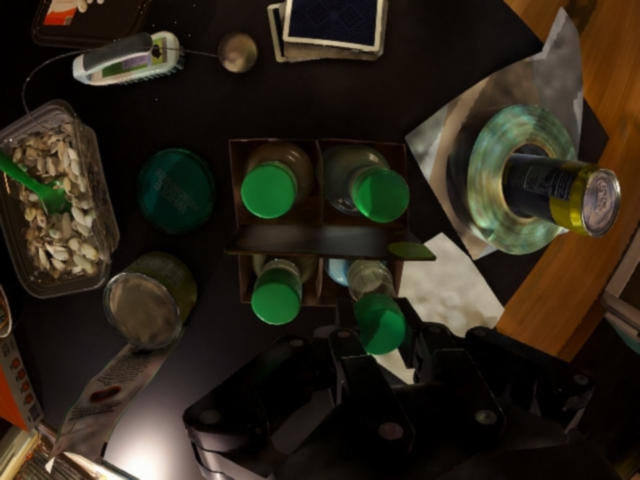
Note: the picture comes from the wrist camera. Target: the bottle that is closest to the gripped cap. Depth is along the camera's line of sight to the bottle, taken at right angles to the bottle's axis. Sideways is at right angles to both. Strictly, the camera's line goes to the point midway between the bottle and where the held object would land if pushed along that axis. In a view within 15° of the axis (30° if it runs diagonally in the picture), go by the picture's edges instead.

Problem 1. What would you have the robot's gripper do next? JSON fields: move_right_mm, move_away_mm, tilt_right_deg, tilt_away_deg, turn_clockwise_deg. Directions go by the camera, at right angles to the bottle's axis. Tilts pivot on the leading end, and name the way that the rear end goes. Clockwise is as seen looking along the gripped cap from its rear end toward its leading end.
{"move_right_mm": 5.6, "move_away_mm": -3.6, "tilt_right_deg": 0, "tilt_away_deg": 5, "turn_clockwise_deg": 0}
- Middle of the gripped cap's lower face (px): (374, 315)
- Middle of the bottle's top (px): (377, 298)
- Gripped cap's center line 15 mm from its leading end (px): (379, 329)
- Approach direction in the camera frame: [-0.07, -0.28, 0.96]
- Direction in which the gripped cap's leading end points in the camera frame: [-0.02, -0.21, 0.98]
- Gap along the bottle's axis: 9 mm
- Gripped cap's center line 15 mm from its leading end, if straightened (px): (380, 331)
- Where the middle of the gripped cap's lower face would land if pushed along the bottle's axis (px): (370, 307)
